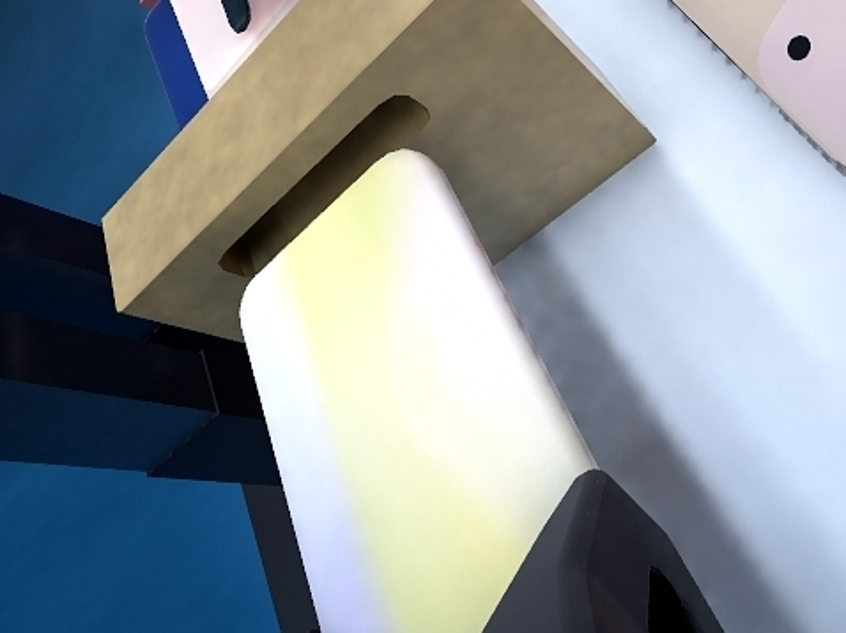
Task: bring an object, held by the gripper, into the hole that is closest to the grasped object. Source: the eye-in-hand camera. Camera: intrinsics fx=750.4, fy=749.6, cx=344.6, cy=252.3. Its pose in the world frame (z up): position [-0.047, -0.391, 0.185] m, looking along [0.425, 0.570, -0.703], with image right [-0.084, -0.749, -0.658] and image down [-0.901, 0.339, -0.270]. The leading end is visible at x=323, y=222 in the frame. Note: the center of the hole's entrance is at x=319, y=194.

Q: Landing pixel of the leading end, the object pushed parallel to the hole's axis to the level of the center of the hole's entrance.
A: x=305, y=177

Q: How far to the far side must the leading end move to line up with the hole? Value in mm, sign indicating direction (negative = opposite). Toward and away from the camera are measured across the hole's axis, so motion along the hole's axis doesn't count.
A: +7

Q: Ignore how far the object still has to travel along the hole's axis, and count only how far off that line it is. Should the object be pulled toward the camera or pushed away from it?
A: pushed

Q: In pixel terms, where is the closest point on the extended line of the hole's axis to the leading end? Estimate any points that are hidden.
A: x=337, y=238

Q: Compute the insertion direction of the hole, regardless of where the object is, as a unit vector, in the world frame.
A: [0.95, 0.30, 0.00]

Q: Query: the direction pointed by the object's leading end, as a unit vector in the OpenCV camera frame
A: [-0.29, -0.77, 0.57]

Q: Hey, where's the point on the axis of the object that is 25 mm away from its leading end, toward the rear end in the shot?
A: x=361, y=323

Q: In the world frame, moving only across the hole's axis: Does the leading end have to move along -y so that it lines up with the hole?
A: No

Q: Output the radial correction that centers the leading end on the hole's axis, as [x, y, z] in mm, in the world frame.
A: [-0.7, 2.2, -6.5]

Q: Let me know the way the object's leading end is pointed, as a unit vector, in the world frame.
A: [0.96, 0.29, 0.00]

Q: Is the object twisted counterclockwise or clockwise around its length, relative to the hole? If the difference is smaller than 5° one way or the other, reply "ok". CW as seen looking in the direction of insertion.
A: ok

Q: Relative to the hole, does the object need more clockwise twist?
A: Yes.

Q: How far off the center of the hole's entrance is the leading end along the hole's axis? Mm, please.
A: 13 mm

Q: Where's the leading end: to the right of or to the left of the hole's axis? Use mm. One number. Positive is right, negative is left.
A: -1

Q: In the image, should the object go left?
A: No

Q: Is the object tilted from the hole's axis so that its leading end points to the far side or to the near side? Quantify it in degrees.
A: 0°

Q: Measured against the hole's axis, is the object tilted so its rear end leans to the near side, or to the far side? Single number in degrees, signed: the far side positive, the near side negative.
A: 0

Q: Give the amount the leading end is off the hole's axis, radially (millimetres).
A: 7
